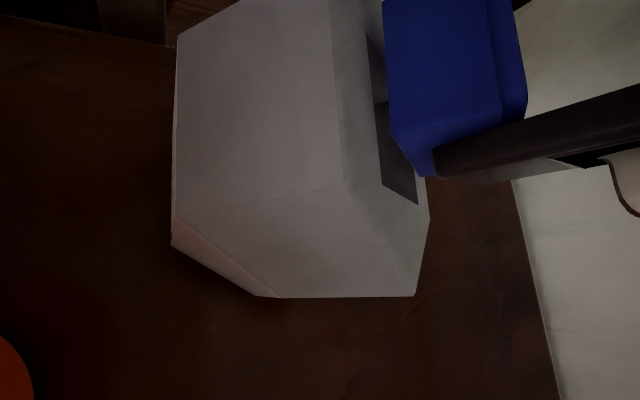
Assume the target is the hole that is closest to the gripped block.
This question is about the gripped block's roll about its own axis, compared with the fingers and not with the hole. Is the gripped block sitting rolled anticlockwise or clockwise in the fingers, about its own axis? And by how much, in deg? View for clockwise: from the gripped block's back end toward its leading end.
Clockwise, 6.3°
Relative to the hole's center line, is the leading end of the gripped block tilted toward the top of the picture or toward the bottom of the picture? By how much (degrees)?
Up, 2.1°
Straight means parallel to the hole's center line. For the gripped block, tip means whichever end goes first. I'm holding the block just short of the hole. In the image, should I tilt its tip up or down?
Down
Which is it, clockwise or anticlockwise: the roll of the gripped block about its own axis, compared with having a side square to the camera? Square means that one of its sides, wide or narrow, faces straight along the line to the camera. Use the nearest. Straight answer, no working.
Clockwise
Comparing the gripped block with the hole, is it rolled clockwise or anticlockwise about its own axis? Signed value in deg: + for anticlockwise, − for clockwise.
-4.0
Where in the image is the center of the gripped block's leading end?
(402, 100)
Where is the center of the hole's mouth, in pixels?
(395, 130)
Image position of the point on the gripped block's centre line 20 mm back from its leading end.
(493, 77)
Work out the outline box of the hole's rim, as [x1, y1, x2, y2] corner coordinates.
[365, 29, 418, 205]
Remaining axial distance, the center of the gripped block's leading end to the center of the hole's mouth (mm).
2.8 mm
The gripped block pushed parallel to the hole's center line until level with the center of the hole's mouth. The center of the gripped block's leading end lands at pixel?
(391, 103)
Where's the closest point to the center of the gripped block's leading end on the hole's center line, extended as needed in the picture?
(406, 127)
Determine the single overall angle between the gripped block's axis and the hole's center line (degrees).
2.4°
